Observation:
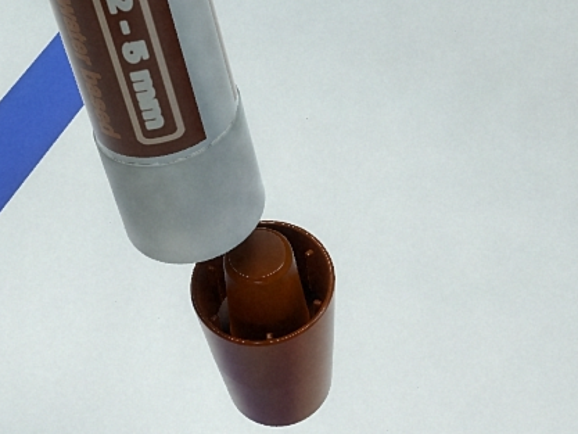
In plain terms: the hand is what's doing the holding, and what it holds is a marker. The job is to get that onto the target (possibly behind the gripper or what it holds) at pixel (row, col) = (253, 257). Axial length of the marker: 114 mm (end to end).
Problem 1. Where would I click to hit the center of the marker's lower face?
(195, 209)

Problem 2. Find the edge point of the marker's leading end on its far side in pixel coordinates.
(187, 162)

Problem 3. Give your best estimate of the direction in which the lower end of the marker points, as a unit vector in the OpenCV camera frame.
[0.19, 0.84, 0.51]

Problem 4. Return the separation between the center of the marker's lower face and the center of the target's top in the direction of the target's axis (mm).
5.9 mm

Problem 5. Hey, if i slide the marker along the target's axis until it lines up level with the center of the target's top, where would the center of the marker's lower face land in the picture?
(202, 239)

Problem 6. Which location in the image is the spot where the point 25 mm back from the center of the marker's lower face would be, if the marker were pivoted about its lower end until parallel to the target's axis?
(164, 69)

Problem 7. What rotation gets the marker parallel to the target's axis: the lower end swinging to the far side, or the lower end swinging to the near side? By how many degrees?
far side, 7.6°

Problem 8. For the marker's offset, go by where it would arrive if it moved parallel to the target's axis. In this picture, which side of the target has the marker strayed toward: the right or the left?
It has strayed toward the left.

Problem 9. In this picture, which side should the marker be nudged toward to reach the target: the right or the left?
It should be nudged toward the right.

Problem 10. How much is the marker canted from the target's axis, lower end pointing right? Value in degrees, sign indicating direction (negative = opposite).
+3.2

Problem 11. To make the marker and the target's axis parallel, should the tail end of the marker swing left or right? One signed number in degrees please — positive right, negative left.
+3.2

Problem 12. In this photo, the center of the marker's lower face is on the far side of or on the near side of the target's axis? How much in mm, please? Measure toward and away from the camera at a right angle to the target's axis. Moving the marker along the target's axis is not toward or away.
far side, 4.0 mm

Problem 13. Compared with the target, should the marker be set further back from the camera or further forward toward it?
Further forward
